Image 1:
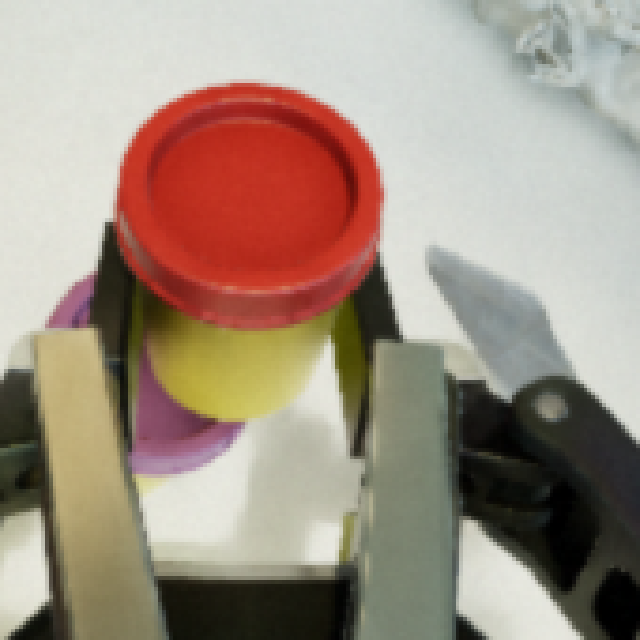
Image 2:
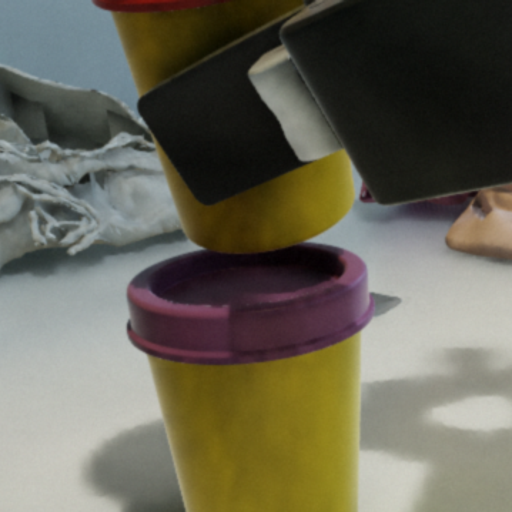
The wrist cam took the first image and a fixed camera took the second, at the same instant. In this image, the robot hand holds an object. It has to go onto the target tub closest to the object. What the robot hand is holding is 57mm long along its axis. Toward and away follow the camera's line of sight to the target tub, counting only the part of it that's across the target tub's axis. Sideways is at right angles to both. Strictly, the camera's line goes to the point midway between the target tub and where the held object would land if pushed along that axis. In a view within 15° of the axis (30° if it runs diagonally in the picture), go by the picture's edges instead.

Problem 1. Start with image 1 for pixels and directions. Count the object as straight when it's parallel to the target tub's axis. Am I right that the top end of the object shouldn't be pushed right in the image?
No

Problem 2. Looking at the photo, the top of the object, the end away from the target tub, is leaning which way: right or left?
left

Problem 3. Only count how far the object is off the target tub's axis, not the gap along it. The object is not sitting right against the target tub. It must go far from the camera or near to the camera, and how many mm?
Near to the camera, by 7.3 mm.

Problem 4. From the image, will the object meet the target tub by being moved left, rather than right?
Yes
